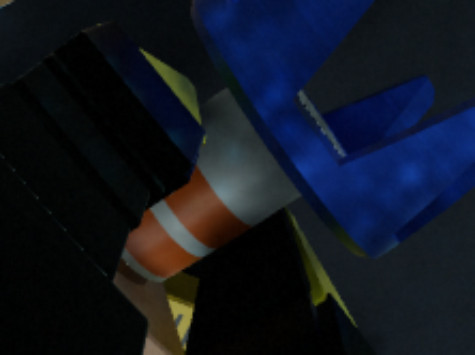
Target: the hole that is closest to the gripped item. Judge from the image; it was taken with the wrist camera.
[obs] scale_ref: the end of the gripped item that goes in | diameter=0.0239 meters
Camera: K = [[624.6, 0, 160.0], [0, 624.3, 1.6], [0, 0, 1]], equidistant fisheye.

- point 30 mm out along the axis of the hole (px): [228, 136]
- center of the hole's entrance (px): [104, 225]
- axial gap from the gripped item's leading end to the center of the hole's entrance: 4.3 mm
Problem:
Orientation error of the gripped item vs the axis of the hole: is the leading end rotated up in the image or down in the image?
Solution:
up
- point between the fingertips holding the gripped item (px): [208, 160]
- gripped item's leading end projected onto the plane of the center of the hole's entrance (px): [112, 240]
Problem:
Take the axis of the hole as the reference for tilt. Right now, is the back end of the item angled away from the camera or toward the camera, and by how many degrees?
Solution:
Toward the camera, 10 degrees
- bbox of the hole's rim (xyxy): [58, 167, 147, 285]
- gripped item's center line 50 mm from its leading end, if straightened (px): [338, 72]
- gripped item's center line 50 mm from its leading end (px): [350, 79]
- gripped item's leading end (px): [130, 228]
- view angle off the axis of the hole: 76°
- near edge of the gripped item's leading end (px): [109, 243]
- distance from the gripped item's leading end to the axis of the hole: 3.6 mm
